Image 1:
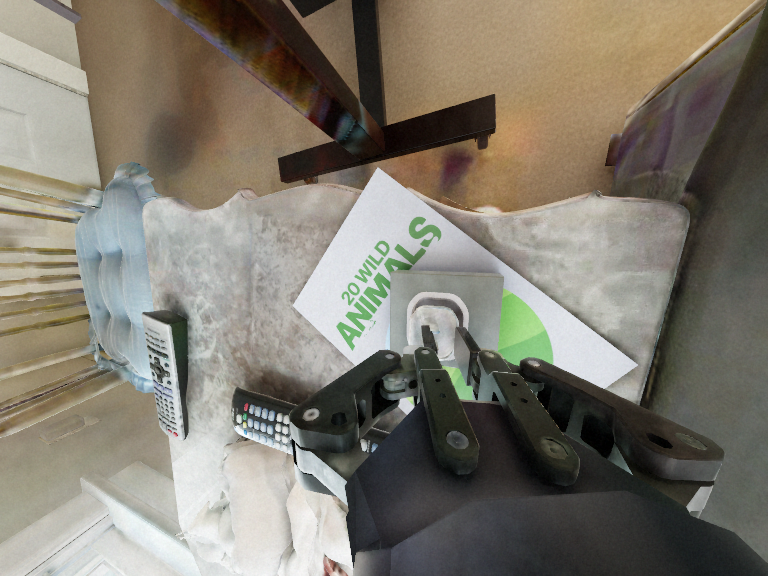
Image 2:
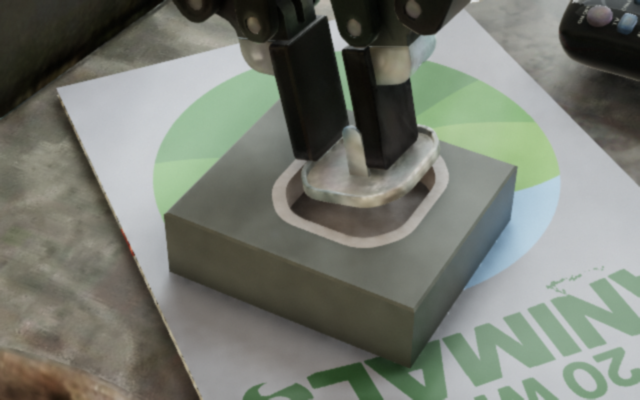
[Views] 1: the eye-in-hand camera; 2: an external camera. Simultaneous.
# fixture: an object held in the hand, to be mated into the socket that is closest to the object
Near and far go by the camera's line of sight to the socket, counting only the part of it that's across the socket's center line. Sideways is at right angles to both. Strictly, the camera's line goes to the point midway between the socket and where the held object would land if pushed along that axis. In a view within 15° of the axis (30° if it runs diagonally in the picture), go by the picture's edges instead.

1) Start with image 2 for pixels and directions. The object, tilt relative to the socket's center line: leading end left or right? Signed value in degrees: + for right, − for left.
11

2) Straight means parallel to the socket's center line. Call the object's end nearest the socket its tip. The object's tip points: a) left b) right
b

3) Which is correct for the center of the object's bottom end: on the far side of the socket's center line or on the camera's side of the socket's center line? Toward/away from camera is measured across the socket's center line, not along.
far side

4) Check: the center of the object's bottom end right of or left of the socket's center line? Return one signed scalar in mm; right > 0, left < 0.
3

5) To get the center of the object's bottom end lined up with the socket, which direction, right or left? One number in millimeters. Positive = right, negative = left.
-3

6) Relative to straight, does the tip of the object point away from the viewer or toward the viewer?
toward

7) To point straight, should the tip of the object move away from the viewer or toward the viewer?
away

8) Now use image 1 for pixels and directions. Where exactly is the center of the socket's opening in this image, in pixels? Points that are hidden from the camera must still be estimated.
(436, 326)

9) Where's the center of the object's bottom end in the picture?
(432, 332)

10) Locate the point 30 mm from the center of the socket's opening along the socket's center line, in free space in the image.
(429, 341)

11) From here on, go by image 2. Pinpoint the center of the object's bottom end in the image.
(371, 167)

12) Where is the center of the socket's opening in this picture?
(361, 183)

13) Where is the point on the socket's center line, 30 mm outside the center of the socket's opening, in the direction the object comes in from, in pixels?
(363, 97)

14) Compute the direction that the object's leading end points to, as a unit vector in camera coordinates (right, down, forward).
[0.18, 0.83, 0.53]

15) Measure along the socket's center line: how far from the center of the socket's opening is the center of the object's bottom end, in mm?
4 mm

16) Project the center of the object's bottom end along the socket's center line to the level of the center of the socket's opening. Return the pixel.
(371, 179)

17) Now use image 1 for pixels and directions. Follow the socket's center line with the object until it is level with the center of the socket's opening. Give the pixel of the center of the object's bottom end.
(433, 330)

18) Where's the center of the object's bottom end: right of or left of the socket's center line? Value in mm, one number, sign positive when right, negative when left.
0

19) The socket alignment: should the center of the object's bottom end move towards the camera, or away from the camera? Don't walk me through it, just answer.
towards

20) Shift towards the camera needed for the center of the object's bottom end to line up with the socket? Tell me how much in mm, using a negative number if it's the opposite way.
4

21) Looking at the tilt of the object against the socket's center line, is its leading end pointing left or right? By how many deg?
13 degrees left

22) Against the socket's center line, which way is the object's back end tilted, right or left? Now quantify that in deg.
13 degrees right
